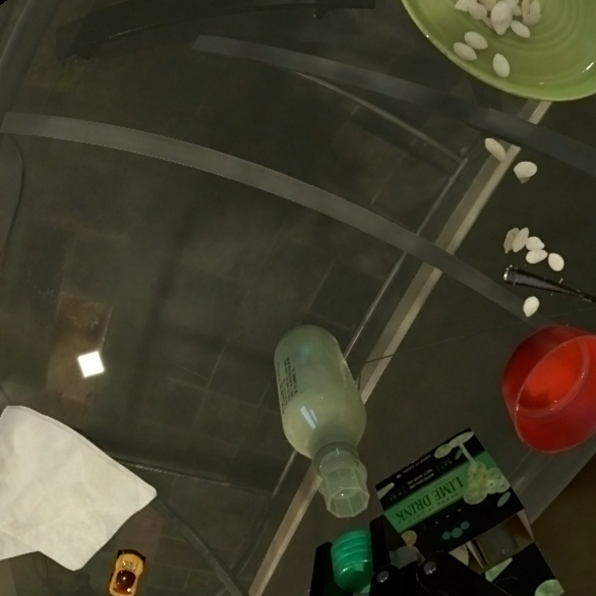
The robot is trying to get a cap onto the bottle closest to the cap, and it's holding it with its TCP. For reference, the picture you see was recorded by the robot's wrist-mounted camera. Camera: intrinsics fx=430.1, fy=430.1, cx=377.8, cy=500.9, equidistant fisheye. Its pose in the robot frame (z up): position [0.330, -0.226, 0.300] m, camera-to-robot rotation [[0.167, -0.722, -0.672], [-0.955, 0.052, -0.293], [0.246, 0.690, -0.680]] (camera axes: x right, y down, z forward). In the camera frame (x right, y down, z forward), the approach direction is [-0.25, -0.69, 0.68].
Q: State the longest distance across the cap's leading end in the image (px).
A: 56
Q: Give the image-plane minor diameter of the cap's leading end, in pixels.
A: 34
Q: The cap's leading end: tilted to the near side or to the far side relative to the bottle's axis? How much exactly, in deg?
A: 0°
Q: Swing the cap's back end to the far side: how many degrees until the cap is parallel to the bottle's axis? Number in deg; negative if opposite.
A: 0
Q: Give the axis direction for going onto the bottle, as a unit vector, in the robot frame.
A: [0.00, 0.00, -1.00]
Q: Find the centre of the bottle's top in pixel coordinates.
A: (348, 502)
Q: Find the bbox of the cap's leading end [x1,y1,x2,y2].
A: [330, 529, 386, 563]
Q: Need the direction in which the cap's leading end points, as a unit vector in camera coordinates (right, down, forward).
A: [-0.15, -0.71, 0.68]
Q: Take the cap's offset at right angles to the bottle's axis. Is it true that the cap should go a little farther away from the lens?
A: No
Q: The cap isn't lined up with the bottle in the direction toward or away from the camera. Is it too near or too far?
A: Too far
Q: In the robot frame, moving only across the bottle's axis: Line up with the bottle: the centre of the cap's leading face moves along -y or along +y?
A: +y
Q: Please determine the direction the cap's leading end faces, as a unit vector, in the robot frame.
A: [0.03, -0.09, -1.00]
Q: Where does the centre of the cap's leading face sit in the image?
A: (358, 547)
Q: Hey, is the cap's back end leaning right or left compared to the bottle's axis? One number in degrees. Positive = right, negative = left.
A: -6
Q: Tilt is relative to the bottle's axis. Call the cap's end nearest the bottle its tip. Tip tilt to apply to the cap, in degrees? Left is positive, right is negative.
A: +6°
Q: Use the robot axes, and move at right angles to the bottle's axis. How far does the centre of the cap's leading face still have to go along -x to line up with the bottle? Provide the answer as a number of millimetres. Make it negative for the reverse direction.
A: -14.4
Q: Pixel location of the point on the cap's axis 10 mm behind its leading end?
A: (361, 565)
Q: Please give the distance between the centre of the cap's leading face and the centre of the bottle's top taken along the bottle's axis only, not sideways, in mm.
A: 14.8
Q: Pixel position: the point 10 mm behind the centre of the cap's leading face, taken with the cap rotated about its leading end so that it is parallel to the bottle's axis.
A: (363, 564)
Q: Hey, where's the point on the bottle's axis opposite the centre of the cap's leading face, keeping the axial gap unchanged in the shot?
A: (355, 526)
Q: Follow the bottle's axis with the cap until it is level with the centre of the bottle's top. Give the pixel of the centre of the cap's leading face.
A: (352, 523)
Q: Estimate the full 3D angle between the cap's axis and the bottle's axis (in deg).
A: 6
